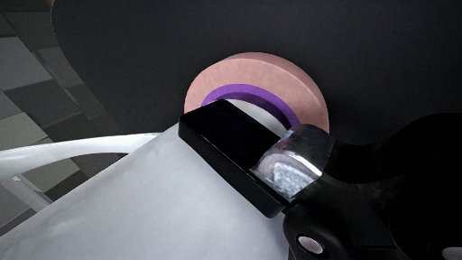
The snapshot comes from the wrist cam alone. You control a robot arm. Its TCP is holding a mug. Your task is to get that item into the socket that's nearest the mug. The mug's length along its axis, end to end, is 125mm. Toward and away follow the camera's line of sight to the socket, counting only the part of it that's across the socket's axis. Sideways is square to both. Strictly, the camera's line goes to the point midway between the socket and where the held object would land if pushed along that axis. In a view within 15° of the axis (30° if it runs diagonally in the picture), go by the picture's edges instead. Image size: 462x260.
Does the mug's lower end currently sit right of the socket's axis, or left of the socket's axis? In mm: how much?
Right, 0.8 mm
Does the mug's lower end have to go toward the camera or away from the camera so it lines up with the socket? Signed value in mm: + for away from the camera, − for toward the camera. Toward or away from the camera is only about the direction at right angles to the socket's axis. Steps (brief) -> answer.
Leading end at x=239, y=146, socket at x=244, y=136
Gap along the axis ≈ 22.0 mm
Pushed straight in, it lands at x=250, y=129
Its miss has a component of 8.7 px toward the camera
Scale that way ≈ 0.99 px/mm
Offset = 8.7 / 0.99 = 8.8 mm
=> +8.8
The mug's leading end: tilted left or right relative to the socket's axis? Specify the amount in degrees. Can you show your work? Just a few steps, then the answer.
Leading end at x=239, y=146
50 mm back along its center line: x=196, y=215
If it were straight, that would be at x=198, y=215
The difference has a component of 1.7 px left
At about 2.28 px/mm, that's 1.7 / 2.28 = 0.7 mm
Its rear end leans asin(0.7 / 50) = 1° that way, so its leading end points right
=> Right, 1°
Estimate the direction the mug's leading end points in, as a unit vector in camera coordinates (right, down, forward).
[0.42, -0.53, 0.73]
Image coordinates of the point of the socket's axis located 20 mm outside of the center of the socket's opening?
x=235, y=152
